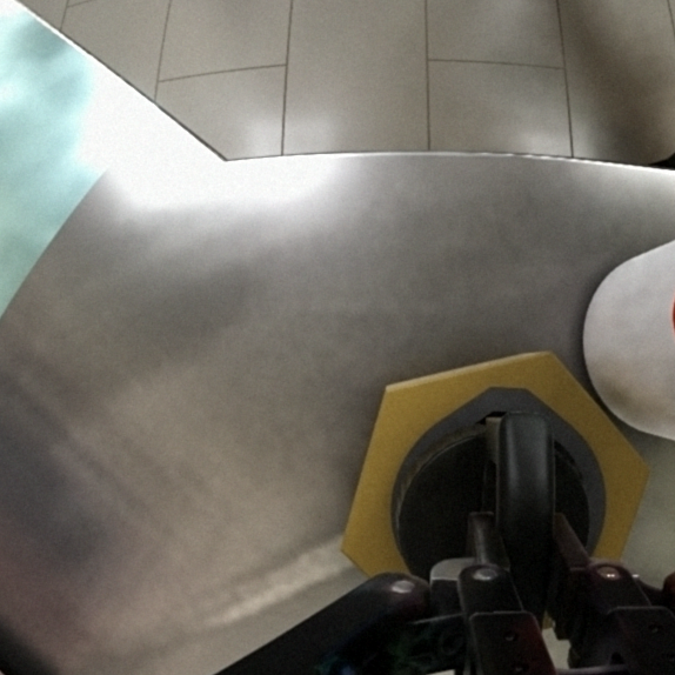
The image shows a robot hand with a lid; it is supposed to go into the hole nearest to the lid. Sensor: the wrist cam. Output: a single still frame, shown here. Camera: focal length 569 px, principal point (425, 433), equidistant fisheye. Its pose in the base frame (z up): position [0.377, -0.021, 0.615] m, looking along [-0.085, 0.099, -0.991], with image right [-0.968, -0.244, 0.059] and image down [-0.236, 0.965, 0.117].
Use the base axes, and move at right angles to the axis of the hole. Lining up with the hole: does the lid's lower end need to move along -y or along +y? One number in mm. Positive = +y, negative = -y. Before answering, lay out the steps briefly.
Move right ≈ 6.8 mm, along [-0.97, -0.24, 0.00]
Move toward the bottom of the picture ≈ 1.0 mm, along [-0.24, 0.97, 0.00]
y: 6.8 × -0.24 + 1.0 × 0.97 = -0.7 mm
So: -0.7

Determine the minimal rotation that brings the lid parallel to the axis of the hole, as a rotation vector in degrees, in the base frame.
[1, 0, 0]

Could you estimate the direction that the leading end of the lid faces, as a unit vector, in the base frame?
[-0.01, -0.01, -1.00]

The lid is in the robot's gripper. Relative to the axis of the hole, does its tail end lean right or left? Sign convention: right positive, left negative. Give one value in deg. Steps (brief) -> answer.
Leading end at (487, 513)
50 mm back along its center line: (513, 557)
If it were straight, that would be at (515, 556)
The difference has a component of 1.8 px left
At about 3.31 px/mm, that's 1.8 / 3.31 = 0.5 mm
Its tail end leans asin(0.5 / 50) = 1° that way, so its leading end points right
So: -1

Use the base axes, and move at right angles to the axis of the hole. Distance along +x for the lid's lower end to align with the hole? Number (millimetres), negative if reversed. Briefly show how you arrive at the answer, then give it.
Move right ≈ 6.8 mm, along [-0.97, -0.24, 0.00]
Move toward the bottom of the picture ≈ 1.0 mm, along [-0.24, 0.97, 0.00]
x: 6.8 × -0.97 + 1.0 × -0.24 = -6.8 mm
So: -6.8

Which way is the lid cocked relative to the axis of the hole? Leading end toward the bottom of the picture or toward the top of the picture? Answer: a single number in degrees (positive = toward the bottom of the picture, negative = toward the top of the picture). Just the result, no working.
-1
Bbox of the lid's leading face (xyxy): [396, 422, 574, 596]
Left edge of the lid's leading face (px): (395, 514)
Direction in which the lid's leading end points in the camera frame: [-0.05, -0.13, 0.99]
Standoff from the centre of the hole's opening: 6.3 mm
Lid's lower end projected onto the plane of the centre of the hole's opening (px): (484, 509)
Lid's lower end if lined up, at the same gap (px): (505, 515)
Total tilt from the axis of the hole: 1°
